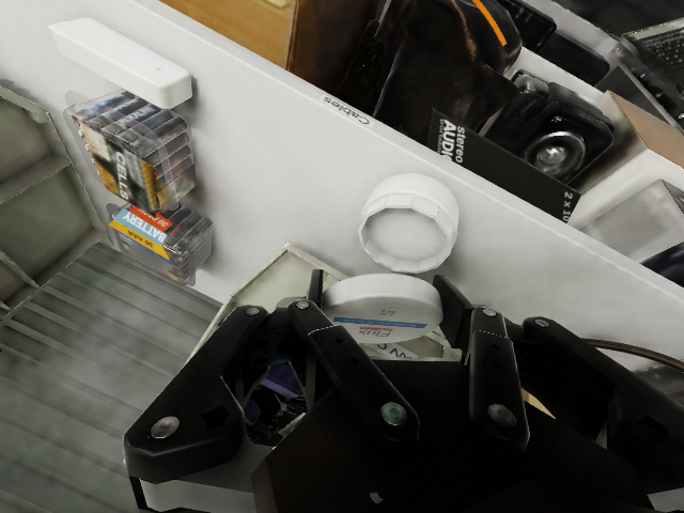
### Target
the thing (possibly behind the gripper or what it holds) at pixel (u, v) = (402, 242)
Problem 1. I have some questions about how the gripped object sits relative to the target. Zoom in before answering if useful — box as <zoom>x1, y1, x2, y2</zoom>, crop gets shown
<zoom>260, 120, 520, 380</zoom>
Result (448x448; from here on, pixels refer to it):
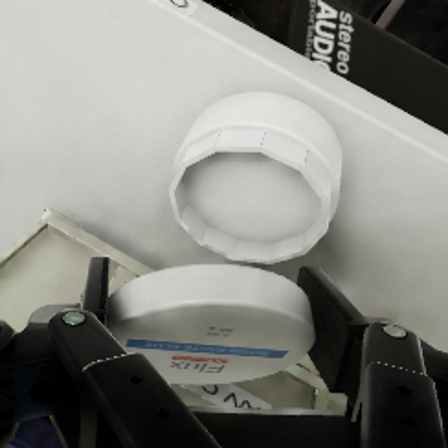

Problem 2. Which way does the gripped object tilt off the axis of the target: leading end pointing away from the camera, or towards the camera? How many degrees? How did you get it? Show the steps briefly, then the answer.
Leading end at (203, 313)
10 mm back along its center line: (205, 343)
If it were straight, that would be at (195, 340)
The difference has a component of 1.6 px away from the camera
At about 1.65 px/mm, that's 1.6 / 1.65 = 1.0 mm
Its rear end leans asin(1.0 / 10) = 6° that way, so its leading end points towards the camera
=> Towards, 6 degrees

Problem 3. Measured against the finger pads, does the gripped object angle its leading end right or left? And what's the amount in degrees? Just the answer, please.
0 degrees

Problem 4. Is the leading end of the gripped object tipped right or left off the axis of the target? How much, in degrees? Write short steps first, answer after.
Leading end at (203, 313)
10 mm back along its center line: (205, 343)
If it were straight, that would be at (195, 340)
The difference has a component of 11.0 px right
At about 3.35 px/mm, that's 11.0 / 3.35 = 3.3 mm
Its rear end leans asin(3.3 / 10) = 19° that way, so its leading end points left
=> Left, 19 degrees

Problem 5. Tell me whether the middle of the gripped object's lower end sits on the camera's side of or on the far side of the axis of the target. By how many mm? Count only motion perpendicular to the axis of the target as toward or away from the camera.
Far side, 6.1 mm
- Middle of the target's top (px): (245, 210)
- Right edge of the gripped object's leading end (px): (304, 315)
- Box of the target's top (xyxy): [169, 146, 328, 263]
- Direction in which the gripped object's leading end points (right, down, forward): [0.01, -0.82, 0.57]
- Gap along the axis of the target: 43.1 mm
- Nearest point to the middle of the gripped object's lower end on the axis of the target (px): (216, 306)
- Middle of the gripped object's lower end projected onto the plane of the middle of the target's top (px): (233, 219)
